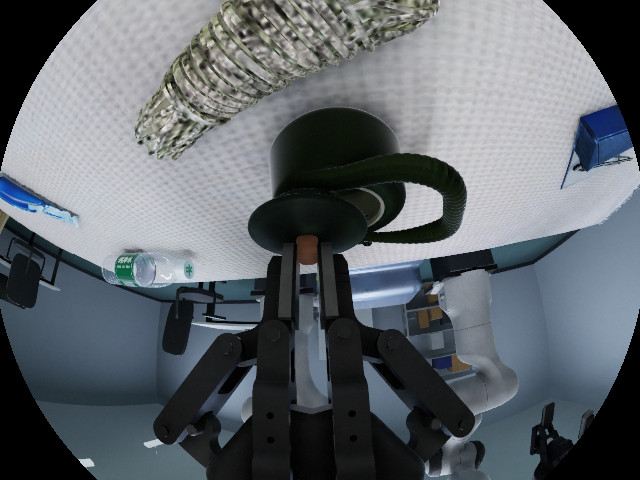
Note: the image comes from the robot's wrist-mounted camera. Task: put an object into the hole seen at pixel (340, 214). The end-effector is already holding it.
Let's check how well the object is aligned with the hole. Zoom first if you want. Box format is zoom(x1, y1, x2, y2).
zoom(190, 100, 450, 360)
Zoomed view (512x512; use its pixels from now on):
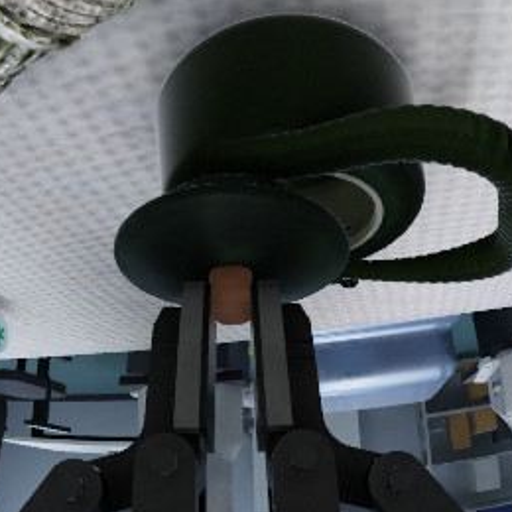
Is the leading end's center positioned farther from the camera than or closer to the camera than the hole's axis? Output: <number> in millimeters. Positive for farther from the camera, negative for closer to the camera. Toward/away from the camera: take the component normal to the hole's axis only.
-20.0
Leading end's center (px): (231, 223)
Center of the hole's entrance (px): (297, 224)
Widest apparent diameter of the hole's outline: 161 px
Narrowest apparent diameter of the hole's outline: 87 px
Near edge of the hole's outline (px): (299, 173)
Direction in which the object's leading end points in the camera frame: [-0.03, -0.89, 0.46]
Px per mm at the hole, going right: 3.1
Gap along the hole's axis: 11.0 mm
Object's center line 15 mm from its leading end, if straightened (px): (232, 272)
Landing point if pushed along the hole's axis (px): (231, 190)
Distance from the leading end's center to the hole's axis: 27.8 mm
